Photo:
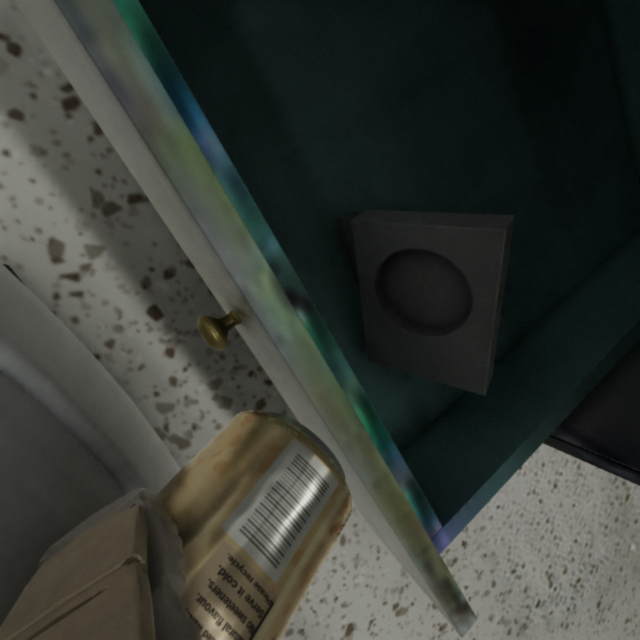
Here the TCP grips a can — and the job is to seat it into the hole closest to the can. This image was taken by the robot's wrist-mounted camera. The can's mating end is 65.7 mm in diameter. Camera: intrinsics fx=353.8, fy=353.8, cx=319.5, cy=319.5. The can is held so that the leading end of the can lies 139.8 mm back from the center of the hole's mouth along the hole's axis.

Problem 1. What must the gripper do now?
Shift the can 0.0042 m nearer to the camera. Then guide it straight in.
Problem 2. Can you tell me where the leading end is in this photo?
(300, 451)
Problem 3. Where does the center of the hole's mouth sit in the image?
(419, 295)
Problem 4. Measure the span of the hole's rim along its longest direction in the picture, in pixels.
103 px
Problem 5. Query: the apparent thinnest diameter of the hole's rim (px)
82 px
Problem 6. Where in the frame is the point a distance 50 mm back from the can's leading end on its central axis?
(221, 555)
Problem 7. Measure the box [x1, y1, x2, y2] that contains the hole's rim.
[374, 248, 472, 336]
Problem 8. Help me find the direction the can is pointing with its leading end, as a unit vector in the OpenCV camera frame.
[0.56, -0.54, 0.63]
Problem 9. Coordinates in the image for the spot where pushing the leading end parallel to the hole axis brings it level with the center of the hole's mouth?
(415, 298)
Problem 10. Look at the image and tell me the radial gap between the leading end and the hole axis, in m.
0.0043 m
